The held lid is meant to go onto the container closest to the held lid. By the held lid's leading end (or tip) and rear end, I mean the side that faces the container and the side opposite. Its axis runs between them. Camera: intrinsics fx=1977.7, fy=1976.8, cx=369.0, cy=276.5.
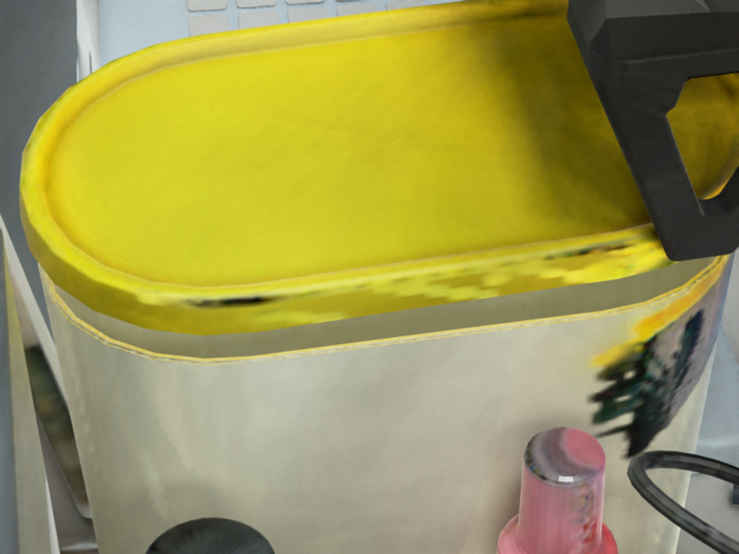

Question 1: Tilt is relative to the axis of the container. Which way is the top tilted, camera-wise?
Toward the camera.
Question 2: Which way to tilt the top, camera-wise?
Away from the camera.
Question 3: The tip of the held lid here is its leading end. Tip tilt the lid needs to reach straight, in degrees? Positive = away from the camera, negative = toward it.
-5°
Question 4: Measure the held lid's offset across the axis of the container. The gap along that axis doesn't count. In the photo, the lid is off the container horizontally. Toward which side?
The right side
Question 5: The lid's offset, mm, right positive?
0.9 mm
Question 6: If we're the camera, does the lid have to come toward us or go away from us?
away from us
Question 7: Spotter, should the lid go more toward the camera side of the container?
No
